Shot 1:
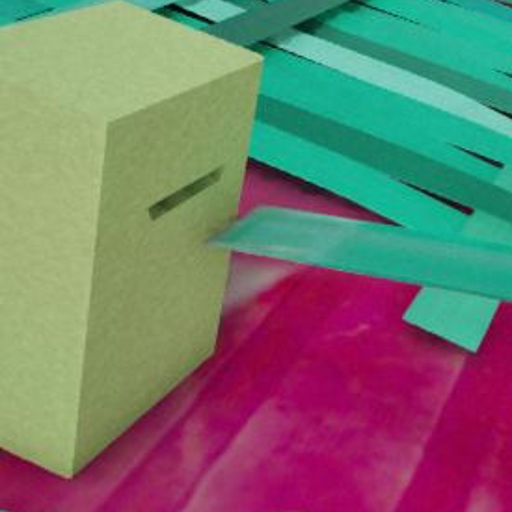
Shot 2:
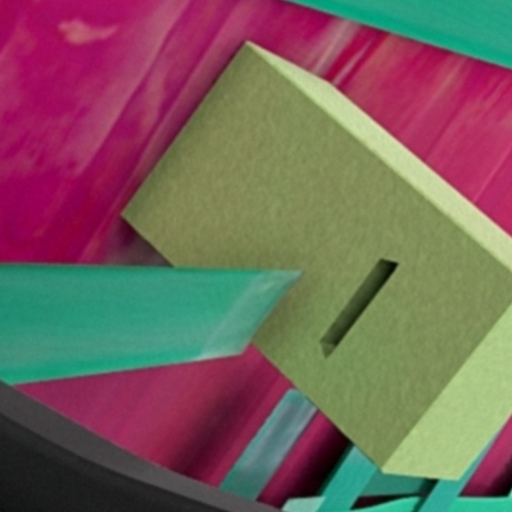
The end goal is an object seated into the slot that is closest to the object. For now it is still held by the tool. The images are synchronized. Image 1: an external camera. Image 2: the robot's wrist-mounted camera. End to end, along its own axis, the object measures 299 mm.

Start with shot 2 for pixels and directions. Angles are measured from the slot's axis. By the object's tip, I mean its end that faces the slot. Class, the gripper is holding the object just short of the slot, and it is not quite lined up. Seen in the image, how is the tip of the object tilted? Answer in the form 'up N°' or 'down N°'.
up 5°
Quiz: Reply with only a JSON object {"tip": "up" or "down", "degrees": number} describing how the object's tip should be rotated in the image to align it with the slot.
{"tip": "down", "degrees": 5}
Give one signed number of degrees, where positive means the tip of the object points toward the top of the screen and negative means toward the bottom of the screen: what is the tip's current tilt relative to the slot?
5
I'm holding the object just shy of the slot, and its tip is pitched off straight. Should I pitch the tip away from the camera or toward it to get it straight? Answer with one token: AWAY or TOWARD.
TOWARD
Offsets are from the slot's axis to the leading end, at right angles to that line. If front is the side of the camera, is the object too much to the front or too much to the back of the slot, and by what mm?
Too much to the back, 11.5 mm.
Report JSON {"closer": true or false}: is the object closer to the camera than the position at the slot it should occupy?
{"closer": false}
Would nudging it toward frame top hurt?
No
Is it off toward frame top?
No
